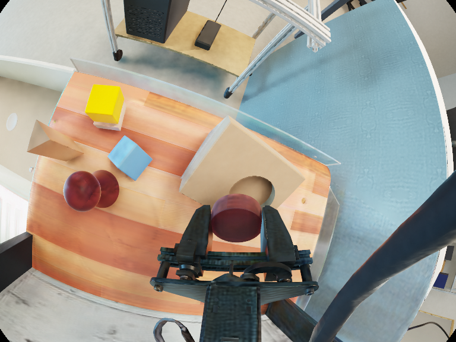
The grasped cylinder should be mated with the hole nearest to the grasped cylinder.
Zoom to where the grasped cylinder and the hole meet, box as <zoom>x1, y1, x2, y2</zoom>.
<zoom>180, 140, 320, 280</zoom>
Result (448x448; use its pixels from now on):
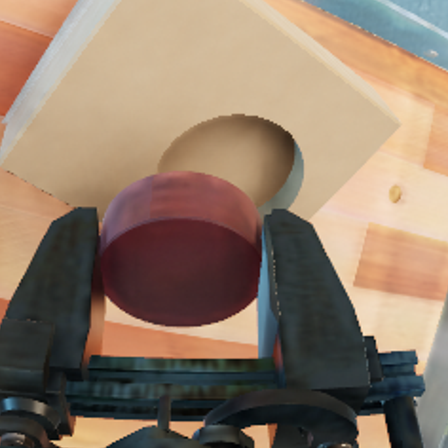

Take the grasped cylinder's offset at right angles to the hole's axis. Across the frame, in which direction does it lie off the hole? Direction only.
left

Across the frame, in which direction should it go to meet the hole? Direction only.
right

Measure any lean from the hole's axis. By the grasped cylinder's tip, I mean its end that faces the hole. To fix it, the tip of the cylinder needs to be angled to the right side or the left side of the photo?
It needs to be angled to the left side.

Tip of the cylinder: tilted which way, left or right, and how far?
8° to the right

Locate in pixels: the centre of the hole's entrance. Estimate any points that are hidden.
(230, 181)

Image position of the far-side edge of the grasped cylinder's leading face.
(196, 281)

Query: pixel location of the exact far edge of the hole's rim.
(241, 237)

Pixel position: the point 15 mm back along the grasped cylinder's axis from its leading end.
(181, 274)

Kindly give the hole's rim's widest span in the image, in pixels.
153 px

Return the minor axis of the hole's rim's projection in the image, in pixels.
121 px

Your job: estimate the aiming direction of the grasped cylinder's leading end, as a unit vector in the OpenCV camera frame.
[0.05, -0.53, 0.84]

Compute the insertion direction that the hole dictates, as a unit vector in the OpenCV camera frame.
[-0.07, -0.46, 0.88]

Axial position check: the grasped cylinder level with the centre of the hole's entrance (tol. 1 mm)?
No

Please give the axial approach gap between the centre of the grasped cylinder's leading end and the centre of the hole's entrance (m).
0.017 m

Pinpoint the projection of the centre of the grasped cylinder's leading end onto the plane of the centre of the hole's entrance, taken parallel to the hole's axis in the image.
(175, 192)

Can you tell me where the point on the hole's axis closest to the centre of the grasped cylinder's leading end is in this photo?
(241, 219)

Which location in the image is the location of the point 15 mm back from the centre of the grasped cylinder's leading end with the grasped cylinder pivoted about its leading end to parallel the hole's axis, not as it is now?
(189, 270)
